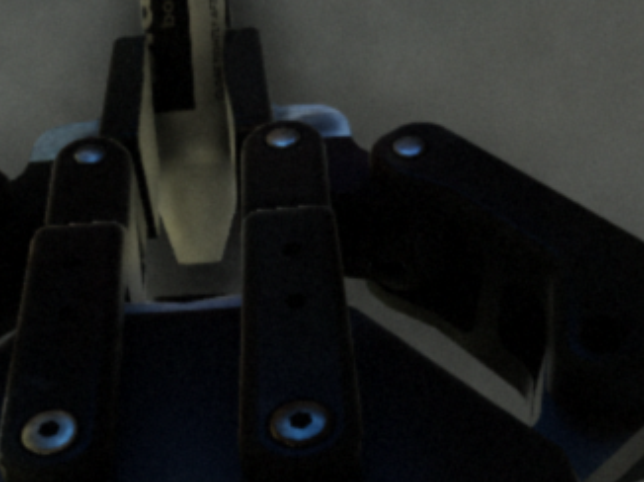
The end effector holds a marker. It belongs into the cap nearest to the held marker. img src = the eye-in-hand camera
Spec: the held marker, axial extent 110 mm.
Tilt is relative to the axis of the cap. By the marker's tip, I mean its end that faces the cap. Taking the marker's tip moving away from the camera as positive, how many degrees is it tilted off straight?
8°

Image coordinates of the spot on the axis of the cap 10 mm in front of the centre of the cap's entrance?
(189, 246)

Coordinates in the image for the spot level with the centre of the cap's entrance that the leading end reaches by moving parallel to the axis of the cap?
(200, 296)

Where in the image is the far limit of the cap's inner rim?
(191, 298)

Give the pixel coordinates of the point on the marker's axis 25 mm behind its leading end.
(193, 131)

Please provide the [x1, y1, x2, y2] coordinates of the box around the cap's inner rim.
[153, 295, 228, 299]

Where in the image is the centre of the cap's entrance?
(191, 297)
